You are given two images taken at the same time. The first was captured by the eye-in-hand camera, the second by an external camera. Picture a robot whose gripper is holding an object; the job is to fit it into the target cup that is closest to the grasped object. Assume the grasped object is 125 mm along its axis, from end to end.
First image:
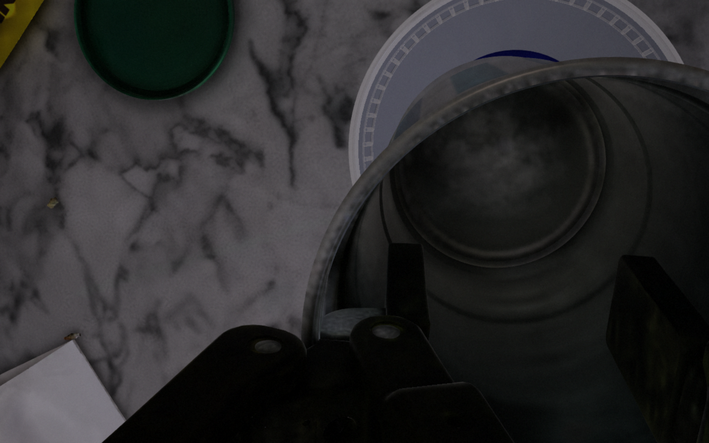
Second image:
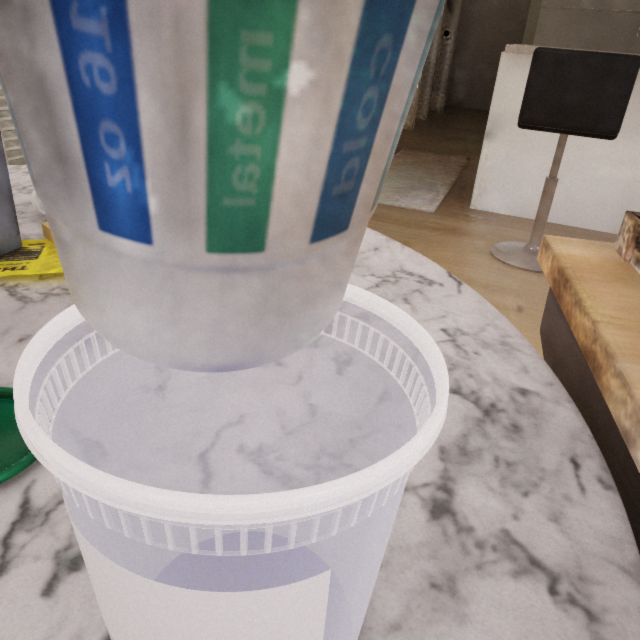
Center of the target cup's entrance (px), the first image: [519, 150]
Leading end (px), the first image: [498, 165]
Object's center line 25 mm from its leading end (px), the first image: [510, 189]
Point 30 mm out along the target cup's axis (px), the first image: [523, 154]
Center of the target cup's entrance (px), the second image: [243, 346]
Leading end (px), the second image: [213, 282]
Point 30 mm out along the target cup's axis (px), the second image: [244, 247]
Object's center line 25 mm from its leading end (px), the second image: [214, 198]
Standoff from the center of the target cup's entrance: 20 mm
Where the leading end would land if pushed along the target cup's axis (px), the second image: [215, 349]
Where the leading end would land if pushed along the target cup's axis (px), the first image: [498, 162]
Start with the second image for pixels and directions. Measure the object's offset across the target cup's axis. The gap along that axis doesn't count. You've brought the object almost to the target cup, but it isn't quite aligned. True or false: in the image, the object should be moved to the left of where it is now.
False
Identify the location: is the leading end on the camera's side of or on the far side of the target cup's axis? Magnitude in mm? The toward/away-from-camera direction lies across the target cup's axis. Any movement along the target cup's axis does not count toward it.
1 mm to the camera's side
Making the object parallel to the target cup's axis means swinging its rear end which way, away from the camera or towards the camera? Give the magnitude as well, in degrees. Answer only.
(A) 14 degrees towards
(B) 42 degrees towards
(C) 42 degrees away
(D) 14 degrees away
D
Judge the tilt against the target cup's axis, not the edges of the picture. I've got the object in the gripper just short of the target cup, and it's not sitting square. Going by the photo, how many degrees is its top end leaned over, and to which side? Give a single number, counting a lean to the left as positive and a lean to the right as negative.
-2°
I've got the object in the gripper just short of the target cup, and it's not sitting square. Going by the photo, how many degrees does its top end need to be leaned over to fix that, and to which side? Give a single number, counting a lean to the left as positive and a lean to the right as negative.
2°
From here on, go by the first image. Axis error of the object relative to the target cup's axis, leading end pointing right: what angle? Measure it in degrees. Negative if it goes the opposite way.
-7
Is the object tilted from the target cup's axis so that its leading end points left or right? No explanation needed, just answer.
Left
